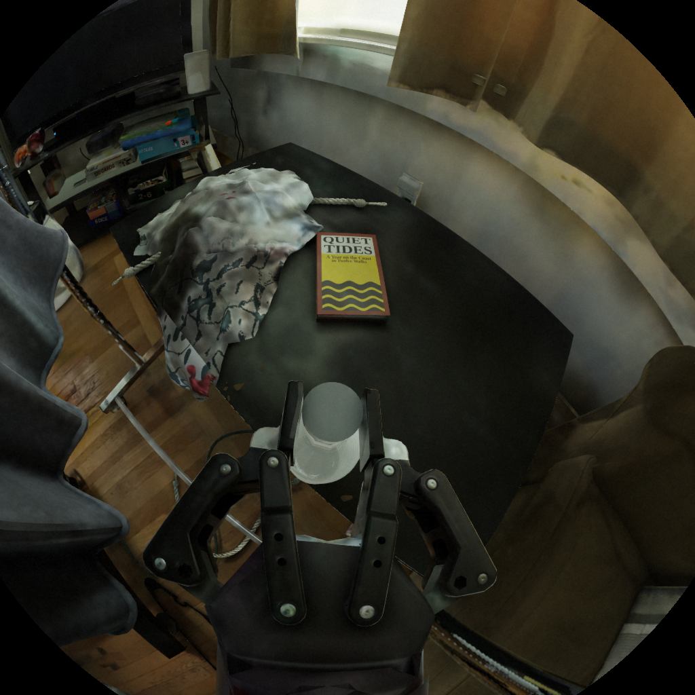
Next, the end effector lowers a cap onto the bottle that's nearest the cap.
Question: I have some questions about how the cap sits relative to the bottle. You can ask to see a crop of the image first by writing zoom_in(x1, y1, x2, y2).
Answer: zoom_in(270, 370, 390, 490)
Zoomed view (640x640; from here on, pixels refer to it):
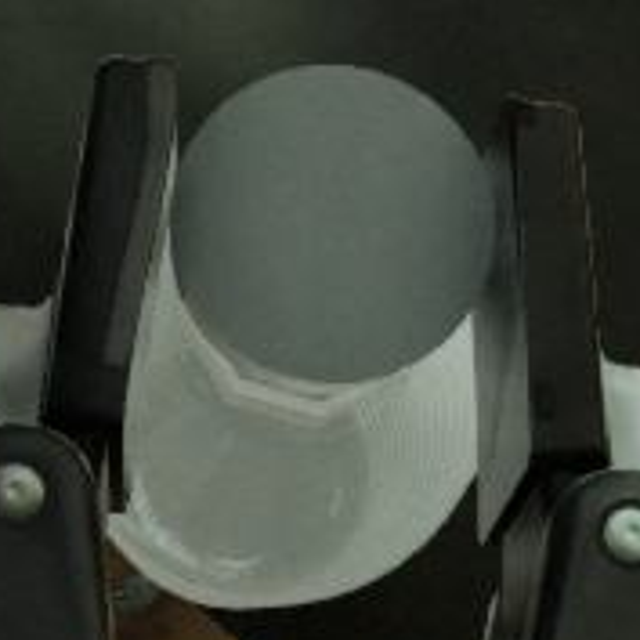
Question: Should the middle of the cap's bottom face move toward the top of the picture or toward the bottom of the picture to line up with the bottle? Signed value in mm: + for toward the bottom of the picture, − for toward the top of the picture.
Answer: 4.3
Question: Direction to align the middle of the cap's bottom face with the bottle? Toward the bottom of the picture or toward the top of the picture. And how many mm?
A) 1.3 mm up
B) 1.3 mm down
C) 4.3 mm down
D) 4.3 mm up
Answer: C
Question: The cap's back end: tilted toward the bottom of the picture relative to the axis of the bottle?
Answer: Yes
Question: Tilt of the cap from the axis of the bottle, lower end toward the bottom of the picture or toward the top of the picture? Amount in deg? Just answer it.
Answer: Up, 3.8°
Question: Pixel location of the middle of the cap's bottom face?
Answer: (322, 244)
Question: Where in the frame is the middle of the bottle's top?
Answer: (307, 294)
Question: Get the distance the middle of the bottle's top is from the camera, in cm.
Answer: 15.3 cm
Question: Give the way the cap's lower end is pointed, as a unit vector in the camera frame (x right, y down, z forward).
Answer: [-0.14, 0.40, 0.91]
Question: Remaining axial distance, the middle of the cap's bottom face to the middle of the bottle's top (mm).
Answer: Can't tell exactly when looking along the axis: roughly 0 to 16 mm. A look from the side would settle it.
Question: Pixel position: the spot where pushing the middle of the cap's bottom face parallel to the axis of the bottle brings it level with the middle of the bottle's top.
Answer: (318, 253)
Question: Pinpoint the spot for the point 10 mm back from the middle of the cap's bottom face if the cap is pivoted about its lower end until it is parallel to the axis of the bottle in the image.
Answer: (332, 217)
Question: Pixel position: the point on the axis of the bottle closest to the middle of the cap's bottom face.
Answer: (310, 286)
